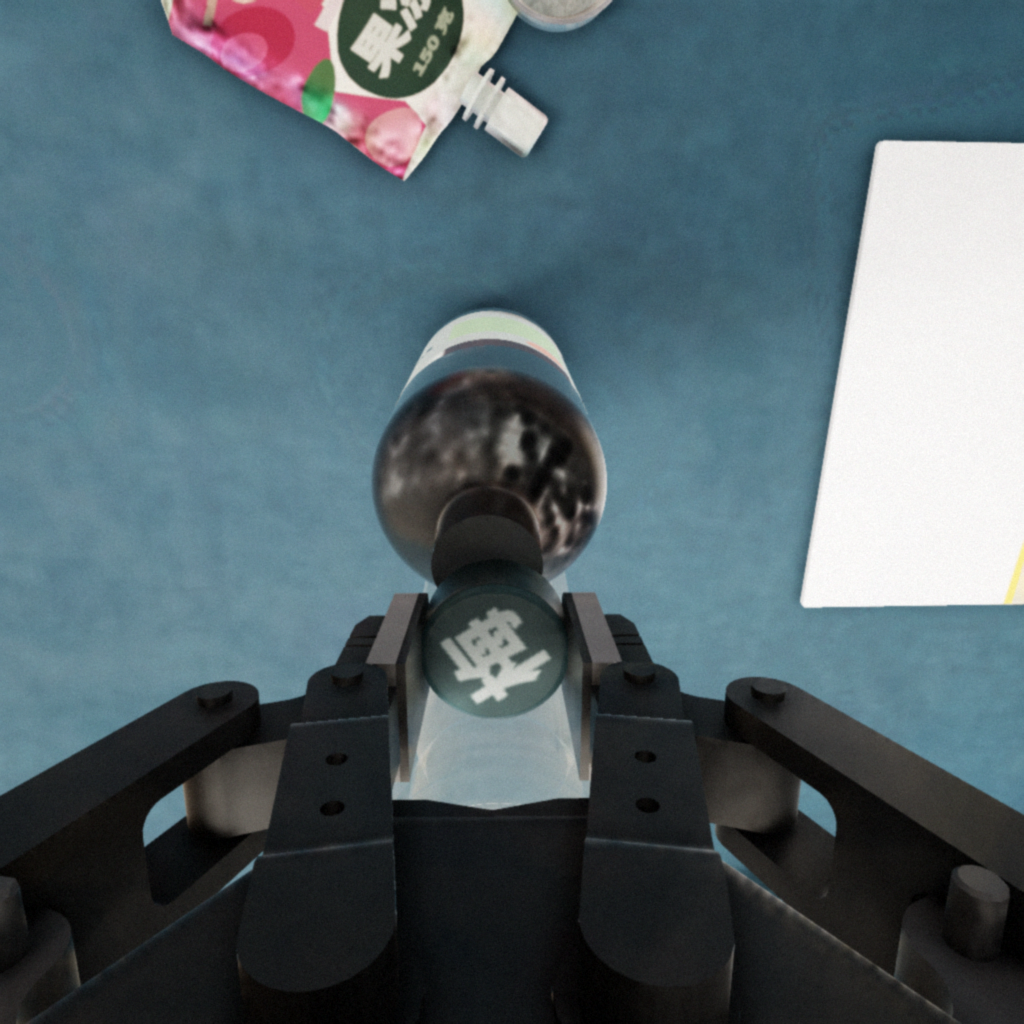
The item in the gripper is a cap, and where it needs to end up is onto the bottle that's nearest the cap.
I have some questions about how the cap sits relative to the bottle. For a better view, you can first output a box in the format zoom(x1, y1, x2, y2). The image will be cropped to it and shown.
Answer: zoom(390, 460, 750, 820)
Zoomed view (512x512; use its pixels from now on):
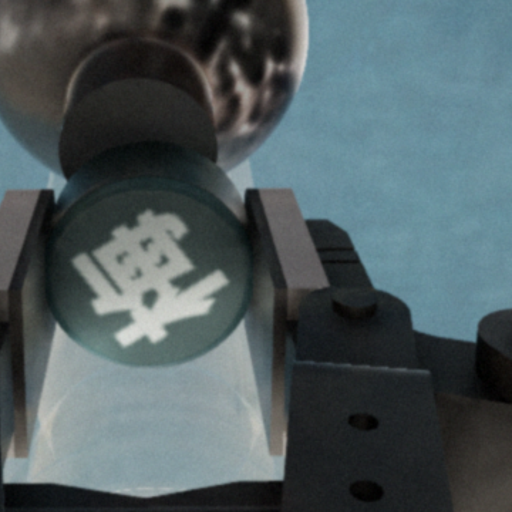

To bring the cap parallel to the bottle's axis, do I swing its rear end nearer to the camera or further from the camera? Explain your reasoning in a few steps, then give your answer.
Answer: Leading end at (150, 232)
10 mm back along its center line: (149, 263)
If it were straight, that would be at (150, 268)
The difference has a component of 5.6 px nearer to the camera
At about 6.0 px/mm, that's 5.6 / 6.0 = 0.9 mm
Its rear end leans asin(0.9 / 10) = 5° that way, so its leading end points further from the camera
=> Further

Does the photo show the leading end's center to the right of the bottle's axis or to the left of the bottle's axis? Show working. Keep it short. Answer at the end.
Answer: Leading end at (150, 232), bottle at (138, 151)
Gap along the axis ≈ 4.3 mm
Pushed straight on, it lands at (149, 217)
Its miss has a component of 11.9 px to the right
Scale that way ≈ 6.54 px/mm
Offset = 11.9 / 6.54 = 1.8 mm
=> Right

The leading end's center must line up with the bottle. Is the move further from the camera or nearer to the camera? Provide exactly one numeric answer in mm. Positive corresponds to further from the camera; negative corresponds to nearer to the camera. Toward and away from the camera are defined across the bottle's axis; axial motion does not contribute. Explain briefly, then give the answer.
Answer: Leading end at (150, 232), bottle at (138, 151)
Gap along the axis ≈ 4.3 mm
Pushed straight on, it lands at (149, 217)
Its miss has a component of 66.1 px further from the camera
Scale that way ≈ 5.77 px/mm
Offset = 66.1 / 5.77 = 11.5 mm
=> -11.5

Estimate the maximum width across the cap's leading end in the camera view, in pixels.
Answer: 197

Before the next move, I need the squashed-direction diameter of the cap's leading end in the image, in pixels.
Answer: 178

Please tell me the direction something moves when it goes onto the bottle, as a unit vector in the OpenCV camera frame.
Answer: [-0.02, -0.38, 0.92]

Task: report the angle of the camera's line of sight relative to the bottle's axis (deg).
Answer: 27

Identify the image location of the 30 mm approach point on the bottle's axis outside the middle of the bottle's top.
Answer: (136, 260)
